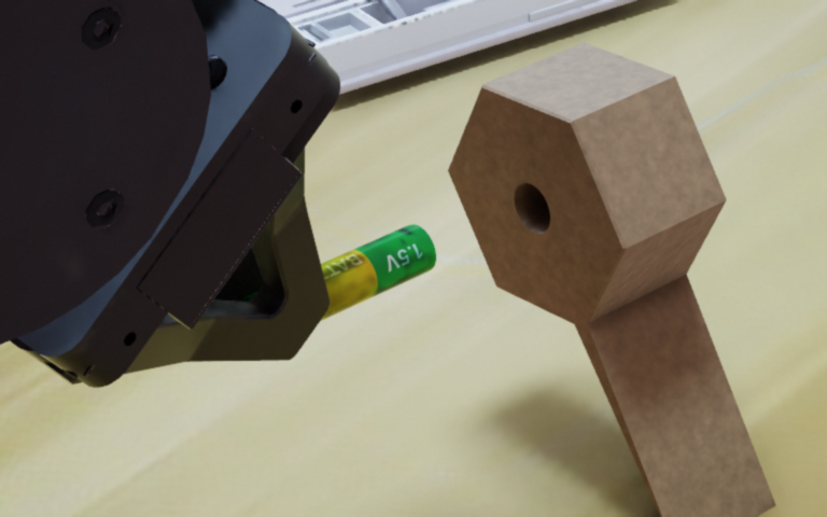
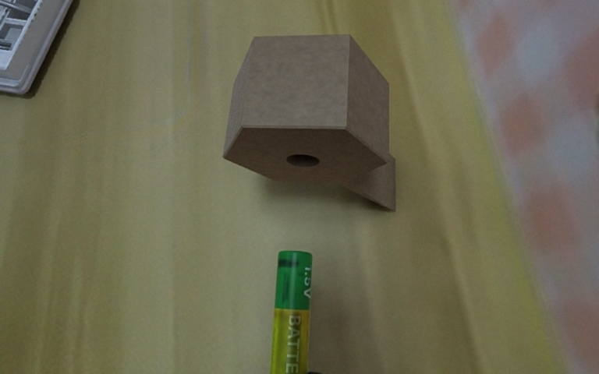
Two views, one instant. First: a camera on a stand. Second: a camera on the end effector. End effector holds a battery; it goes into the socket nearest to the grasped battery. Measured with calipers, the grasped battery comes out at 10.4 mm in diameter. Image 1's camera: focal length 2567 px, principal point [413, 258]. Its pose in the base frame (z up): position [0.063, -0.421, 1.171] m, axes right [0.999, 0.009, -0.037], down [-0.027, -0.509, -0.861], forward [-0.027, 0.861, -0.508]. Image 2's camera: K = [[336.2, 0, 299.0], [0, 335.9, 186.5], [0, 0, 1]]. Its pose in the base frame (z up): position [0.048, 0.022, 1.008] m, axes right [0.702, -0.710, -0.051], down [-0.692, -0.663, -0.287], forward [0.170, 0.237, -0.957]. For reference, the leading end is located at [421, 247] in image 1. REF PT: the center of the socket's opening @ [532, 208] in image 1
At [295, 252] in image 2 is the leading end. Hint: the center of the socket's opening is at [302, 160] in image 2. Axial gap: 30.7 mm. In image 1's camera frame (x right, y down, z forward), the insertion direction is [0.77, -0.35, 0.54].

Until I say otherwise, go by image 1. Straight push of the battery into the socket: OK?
No. Move the battery 2.2 mm toward the bottom of the picture and 1.8 mm further from the camera. Then slide it straight in.
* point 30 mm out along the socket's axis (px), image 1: [423, 257]
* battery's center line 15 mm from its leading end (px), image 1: [365, 272]
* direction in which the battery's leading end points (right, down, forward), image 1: [0.75, -0.34, 0.56]
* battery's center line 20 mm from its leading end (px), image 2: [291, 323]
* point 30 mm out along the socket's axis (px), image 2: [295, 251]
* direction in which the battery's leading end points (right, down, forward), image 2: [0.05, -0.95, 0.30]
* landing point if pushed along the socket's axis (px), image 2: [302, 157]
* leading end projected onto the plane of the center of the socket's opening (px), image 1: [532, 196]
